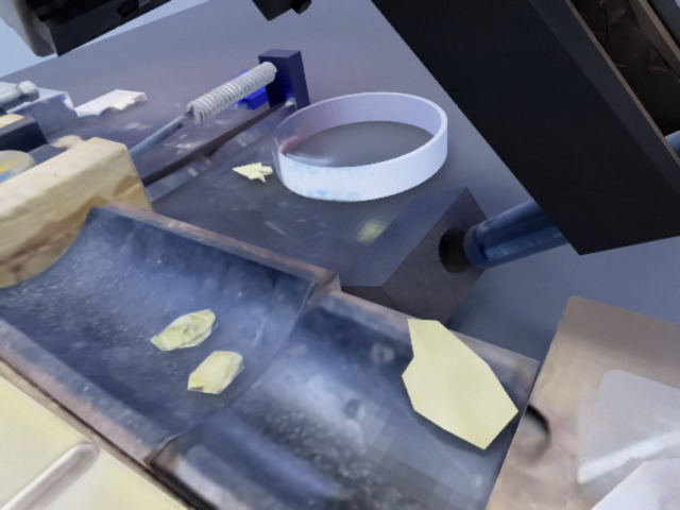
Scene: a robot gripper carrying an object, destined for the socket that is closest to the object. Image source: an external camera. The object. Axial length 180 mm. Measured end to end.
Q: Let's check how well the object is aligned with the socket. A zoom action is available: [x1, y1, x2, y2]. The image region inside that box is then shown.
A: [400, 110, 610, 320]
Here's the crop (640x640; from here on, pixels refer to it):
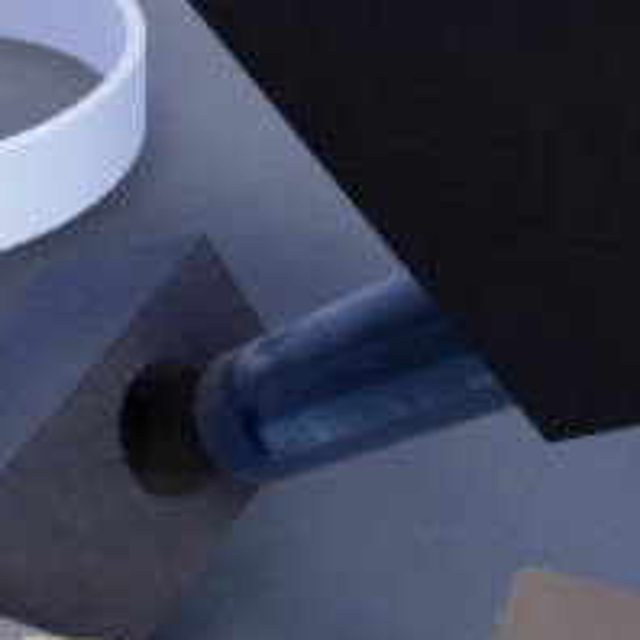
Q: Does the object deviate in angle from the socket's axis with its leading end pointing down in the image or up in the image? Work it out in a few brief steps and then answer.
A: Leading end at (252, 418)
20 mm back along its center line: (384, 366)
If it were straight, that would be at (420, 404)
The difference has a component of 39.7 px up in the image
At about 11.12 px/mm, that's 39.7 / 11.12 = 3.6 mm
Its back end leans asin(3.6 / 20) = 10° that way, so its leading end points down in the image
Answer: Down
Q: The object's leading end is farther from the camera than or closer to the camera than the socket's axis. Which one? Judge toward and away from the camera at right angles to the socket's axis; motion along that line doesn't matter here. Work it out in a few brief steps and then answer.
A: Leading end at (252, 418), socket at (173, 430)
Gap along the axis ≈ 4.3 mm
Pushed straight in, it lands at (221, 420)
Its miss has a component of 49.3 px farther from the camera
Scale that way ≈ 7.03 px/mm
Offset = 49.3 / 7.03 = 7.0 mm
Answer: Farther
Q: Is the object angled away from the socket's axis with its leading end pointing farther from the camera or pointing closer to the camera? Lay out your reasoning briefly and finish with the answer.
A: Leading end at (252, 418)
20 mm back along its center line: (384, 366)
If it were straight, that would be at (420, 404)
The difference has a component of 26.5 px closer to the camera
At about 7.28 px/mm, that's 26.5 / 7.28 = 3.6 mm
Its back end leans asin(3.6 / 20) = 10° that way, so its leading end points farther from the camera
Answer: Farther
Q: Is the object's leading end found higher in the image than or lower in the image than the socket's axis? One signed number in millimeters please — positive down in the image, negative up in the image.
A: -0.6
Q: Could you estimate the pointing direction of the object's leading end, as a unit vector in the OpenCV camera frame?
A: [-0.32, 0.21, 0.92]
